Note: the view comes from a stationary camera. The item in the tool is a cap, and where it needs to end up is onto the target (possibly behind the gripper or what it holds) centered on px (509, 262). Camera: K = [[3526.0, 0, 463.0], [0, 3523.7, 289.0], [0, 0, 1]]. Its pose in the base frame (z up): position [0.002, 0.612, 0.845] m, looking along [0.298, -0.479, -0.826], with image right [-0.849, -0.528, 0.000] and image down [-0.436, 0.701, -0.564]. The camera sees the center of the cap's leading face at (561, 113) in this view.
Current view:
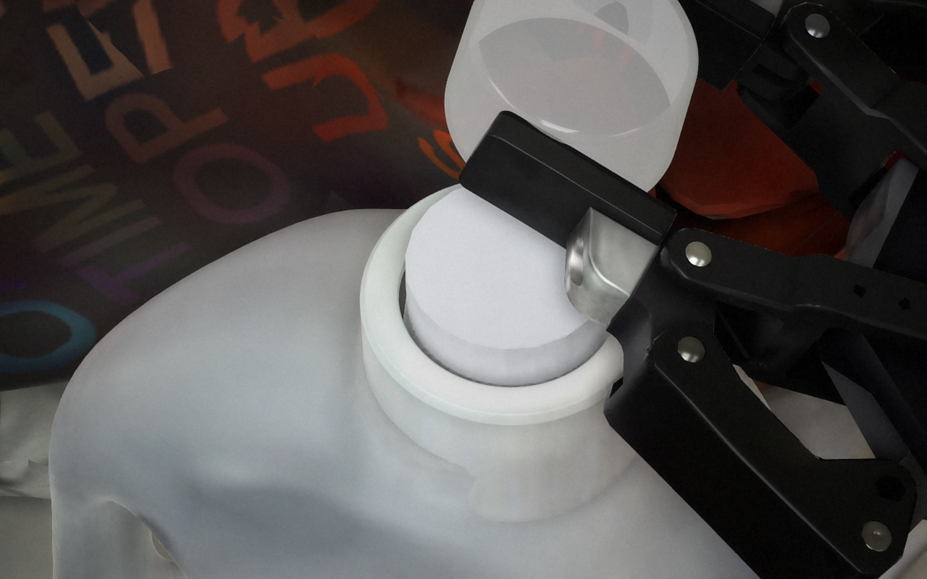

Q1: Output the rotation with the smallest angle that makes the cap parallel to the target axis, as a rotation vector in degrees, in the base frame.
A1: [0, 10, 0]

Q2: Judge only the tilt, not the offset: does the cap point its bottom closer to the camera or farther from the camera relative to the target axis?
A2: Farther

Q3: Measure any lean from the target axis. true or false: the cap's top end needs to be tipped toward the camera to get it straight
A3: false

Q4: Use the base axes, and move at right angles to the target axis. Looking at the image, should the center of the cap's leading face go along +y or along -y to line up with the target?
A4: +y

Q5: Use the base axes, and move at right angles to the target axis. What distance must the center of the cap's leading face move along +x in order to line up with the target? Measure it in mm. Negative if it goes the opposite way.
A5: -4.1

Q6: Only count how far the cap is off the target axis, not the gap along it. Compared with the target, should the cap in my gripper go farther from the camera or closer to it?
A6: It should go closer to the camera.

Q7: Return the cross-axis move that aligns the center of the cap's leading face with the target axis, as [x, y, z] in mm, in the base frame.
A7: [-4.1, 25.6, 0.0]

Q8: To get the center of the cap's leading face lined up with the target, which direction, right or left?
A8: Left

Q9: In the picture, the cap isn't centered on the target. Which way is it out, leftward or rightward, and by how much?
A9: Rightward, 9.2 mm
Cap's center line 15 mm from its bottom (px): (575, 71)
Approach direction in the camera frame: [0.00, 0.56, 0.83]
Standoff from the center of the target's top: 15.8 mm
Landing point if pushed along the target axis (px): (559, 161)
